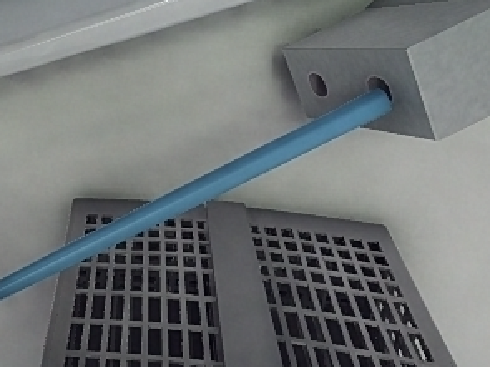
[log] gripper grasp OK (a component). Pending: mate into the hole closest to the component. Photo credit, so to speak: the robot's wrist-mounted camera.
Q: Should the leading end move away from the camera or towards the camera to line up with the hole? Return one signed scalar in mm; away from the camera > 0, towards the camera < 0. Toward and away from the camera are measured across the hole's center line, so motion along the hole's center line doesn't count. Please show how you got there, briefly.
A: Leading end at (383, 99), hole at (379, 90)
Gap along the axis ≈ 2.2 mm
Pushed straight in, it lands at (389, 96)
Its miss has a component of 5.7 px towards the camera
Scale that way ≈ 2.07 px/mm
Offset = 5.7 / 2.07 = 2.8 mm
Final answer: 2.8

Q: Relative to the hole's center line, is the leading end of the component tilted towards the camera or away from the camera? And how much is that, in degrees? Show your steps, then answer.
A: If it were straight, the component would be seen about 58° from end-on
It's seen about 59° from end-on
Its tail end leans 59 - 58 = 1° away from the camera, so its leading end points towards the camera
Final answer: 1° towards

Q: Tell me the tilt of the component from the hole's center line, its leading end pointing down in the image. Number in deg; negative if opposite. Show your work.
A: Leading end at (383, 99)
50 mm back along its center line: (231, 175)
If it were straight, that would be at (230, 173)
The difference has a component of 1.8 px down in the image
At about 3.53 px/mm, that's 1.8 / 3.53 = 0.5 mm
Its tail end leans asin(0.5 / 50) = 1° that way, so its leading end points up in the image
Final answer: -1
